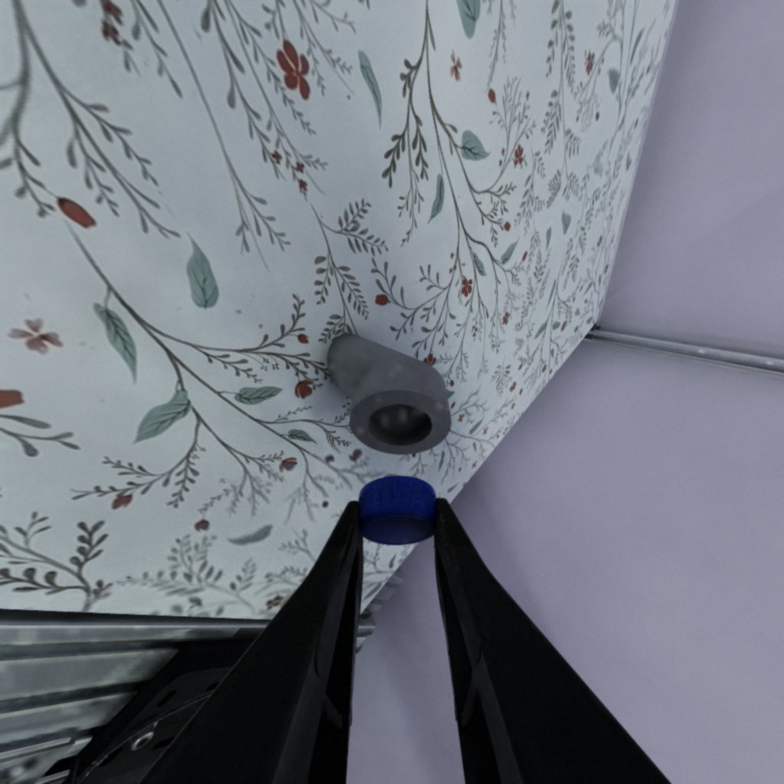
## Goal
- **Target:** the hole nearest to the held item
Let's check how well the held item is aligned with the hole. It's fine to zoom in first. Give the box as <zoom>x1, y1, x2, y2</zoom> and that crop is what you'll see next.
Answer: <zoom>280, 380, 480, 580</zoom>
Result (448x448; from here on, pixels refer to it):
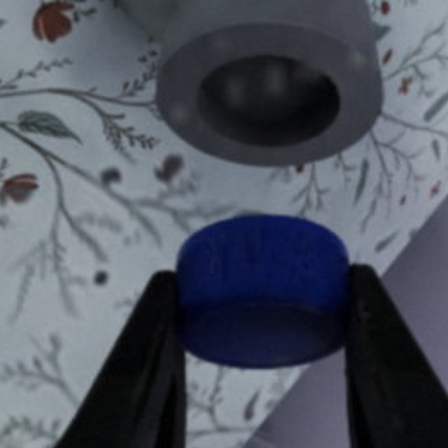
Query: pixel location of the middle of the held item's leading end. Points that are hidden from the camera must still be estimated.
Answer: [262, 262]
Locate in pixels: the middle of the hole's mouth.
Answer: [267, 105]
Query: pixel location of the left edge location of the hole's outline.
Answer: [195, 102]
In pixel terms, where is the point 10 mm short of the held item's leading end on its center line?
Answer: [264, 321]
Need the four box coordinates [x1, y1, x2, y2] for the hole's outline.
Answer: [195, 55, 339, 146]
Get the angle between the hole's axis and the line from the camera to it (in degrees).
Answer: 51
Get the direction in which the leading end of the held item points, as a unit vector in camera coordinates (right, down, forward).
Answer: [-0.01, -0.63, 0.78]
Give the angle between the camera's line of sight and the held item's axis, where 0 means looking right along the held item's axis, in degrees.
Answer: 62
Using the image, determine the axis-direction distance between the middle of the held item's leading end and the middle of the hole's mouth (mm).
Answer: 35
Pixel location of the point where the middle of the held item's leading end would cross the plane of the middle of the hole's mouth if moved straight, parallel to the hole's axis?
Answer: [267, 106]
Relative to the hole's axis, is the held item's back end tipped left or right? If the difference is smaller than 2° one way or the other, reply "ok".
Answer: Right
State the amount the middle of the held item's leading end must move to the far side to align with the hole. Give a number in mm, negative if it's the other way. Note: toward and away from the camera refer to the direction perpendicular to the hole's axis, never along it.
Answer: -1
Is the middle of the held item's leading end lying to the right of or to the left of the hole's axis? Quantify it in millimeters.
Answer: 0 mm
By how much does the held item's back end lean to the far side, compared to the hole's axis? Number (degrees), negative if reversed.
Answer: -5
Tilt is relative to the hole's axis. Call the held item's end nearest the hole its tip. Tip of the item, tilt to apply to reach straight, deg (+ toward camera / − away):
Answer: 5°
